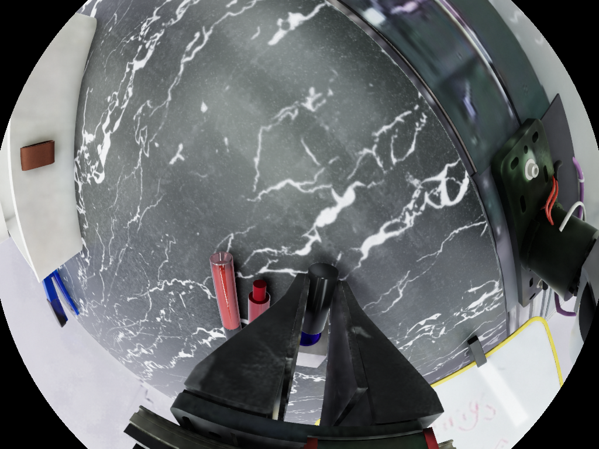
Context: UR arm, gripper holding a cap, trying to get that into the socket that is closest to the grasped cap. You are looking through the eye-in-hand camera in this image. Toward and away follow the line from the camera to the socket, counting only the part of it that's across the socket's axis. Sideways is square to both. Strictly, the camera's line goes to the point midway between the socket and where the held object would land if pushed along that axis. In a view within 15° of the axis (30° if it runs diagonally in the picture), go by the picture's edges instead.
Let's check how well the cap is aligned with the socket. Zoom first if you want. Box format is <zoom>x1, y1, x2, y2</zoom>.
<zoom>250, 260, 360, 370</zoom>
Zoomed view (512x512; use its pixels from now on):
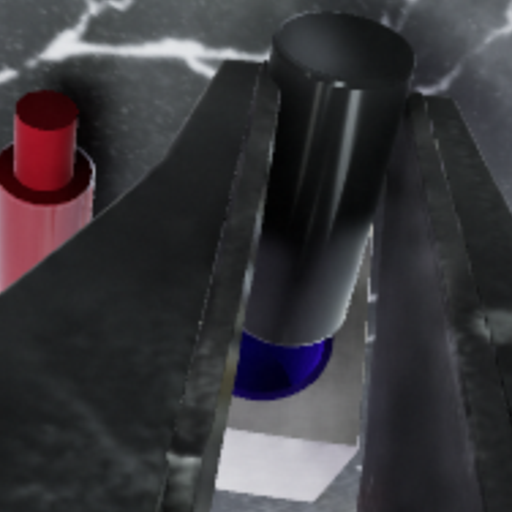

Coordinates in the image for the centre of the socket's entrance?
(258, 331)

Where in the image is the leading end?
(284, 304)

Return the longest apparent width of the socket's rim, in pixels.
134

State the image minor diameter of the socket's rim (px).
116

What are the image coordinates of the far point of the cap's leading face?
(301, 267)

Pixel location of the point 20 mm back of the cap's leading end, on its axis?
(313, 186)

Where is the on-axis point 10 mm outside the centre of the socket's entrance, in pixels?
(271, 301)

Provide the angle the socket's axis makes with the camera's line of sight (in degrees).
25.7

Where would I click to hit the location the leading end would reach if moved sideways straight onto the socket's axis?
(271, 302)

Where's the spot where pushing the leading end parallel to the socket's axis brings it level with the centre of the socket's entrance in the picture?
(271, 334)

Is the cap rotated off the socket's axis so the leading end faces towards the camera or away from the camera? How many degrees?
17.7° towards

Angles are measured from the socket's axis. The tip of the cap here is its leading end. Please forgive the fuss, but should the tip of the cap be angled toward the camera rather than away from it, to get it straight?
No
